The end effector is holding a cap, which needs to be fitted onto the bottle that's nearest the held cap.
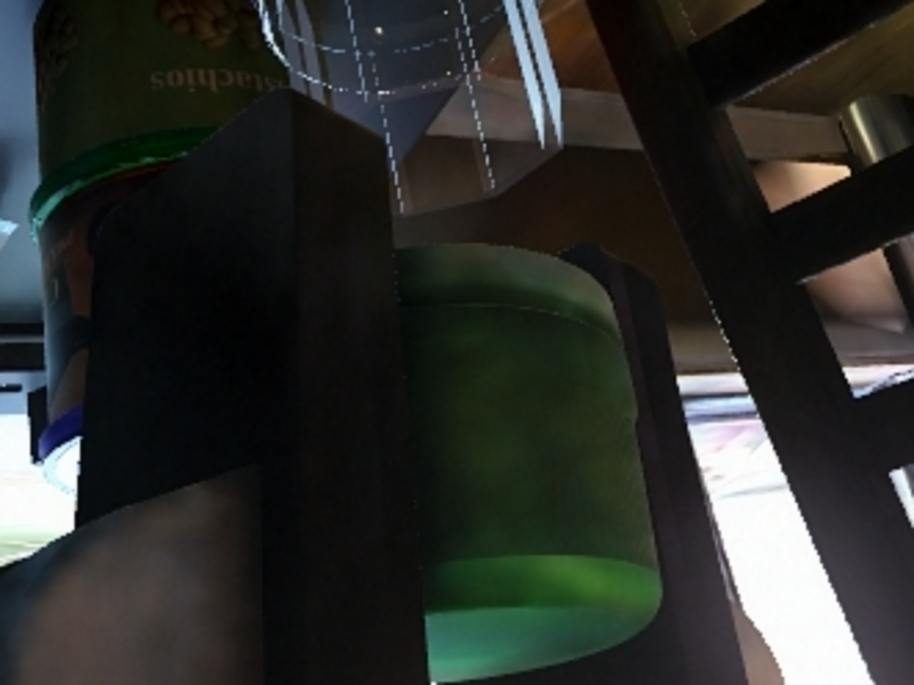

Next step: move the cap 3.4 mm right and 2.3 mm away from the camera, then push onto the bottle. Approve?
Not yet. Swing the cap's tail end 4° right and 6° away from the camera, pivoting on its leading end. Then make that move, and push it straight on.
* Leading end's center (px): [428, 339]
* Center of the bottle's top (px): [437, 151]
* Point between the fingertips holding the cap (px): [399, 235]
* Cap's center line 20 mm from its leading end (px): [461, 639]
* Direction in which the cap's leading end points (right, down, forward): [-0.11, -0.86, 0.49]
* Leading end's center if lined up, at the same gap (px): [478, 340]
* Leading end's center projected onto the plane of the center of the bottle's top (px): [390, 145]
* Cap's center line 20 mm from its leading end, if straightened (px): [487, 640]
